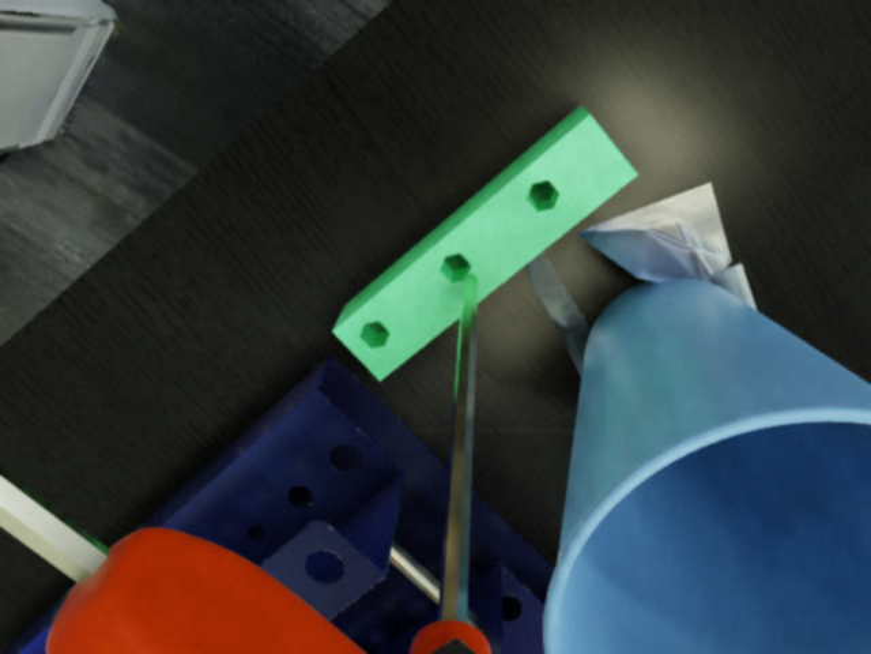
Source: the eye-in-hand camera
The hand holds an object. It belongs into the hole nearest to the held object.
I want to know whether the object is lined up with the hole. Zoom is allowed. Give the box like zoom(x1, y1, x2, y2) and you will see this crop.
zoom(410, 200, 550, 340)
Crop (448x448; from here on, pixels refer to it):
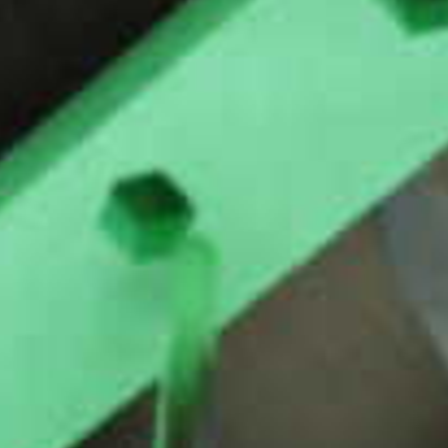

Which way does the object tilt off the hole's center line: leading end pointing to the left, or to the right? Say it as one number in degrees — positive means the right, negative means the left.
1

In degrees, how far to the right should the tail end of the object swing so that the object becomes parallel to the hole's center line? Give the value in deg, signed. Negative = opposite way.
1

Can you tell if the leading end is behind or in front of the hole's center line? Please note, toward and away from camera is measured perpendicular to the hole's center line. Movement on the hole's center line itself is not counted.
behind

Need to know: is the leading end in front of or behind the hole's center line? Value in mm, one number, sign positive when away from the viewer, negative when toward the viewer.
2

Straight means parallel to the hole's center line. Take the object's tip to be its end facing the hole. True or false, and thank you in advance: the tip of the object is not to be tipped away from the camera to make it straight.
False

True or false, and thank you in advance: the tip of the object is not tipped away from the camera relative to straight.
True

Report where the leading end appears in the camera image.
(195, 251)

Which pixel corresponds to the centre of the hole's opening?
(147, 216)

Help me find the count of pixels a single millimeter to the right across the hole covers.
10.9

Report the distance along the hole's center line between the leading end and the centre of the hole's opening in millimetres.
3 mm

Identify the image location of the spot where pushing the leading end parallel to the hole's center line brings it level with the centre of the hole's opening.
(195, 241)

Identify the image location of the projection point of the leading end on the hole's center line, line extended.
(145, 226)

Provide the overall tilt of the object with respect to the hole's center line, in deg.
5
